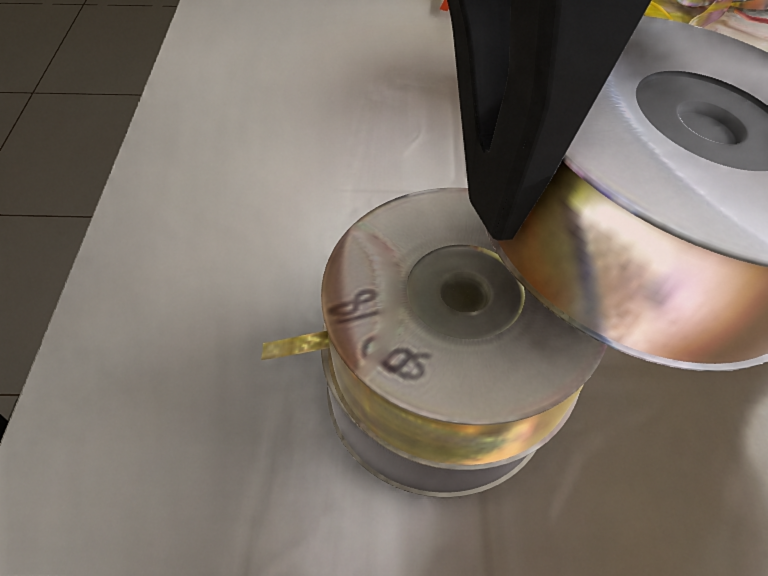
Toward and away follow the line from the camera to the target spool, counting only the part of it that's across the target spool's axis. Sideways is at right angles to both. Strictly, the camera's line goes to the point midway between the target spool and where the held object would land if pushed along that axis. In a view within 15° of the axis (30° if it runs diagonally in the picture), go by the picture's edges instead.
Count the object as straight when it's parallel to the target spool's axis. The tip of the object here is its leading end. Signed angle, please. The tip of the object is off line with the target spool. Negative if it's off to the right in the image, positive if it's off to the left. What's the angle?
7°

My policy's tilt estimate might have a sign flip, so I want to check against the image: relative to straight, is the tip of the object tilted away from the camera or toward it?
The tip is tilted toward the camera.

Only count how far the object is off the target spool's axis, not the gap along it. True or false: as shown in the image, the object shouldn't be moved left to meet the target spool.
False

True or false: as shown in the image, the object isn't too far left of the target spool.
True
